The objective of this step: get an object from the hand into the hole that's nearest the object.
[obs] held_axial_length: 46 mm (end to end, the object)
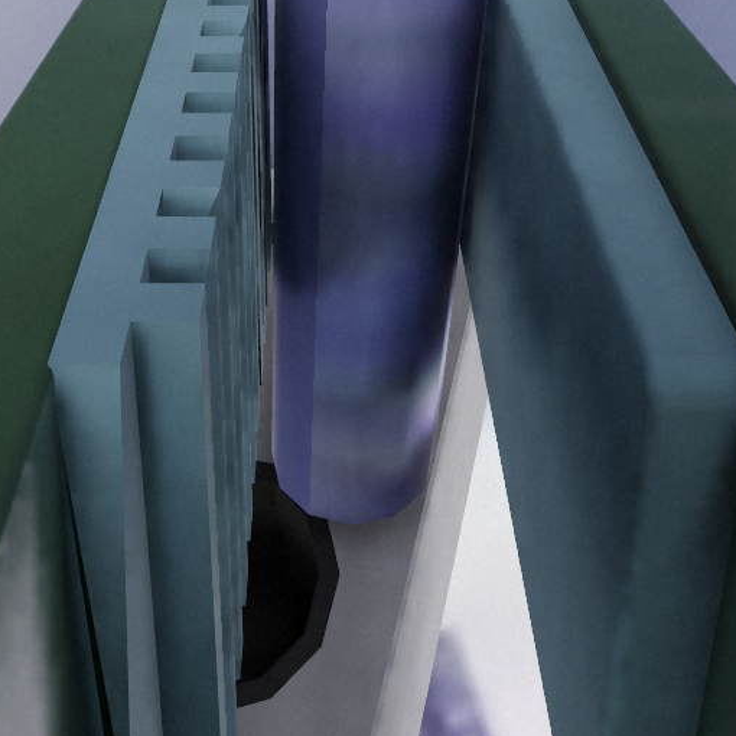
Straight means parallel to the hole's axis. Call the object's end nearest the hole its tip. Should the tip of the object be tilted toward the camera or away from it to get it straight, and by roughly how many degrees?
Away from the camera, 7°

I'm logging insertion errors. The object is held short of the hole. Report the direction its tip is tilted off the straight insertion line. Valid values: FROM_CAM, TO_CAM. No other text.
TO_CAM

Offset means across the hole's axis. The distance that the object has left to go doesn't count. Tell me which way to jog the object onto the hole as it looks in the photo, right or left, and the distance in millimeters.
Left, 12.2 millimeters

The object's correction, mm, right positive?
-12.2 mm

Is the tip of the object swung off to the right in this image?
No.

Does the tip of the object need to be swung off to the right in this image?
Yes.
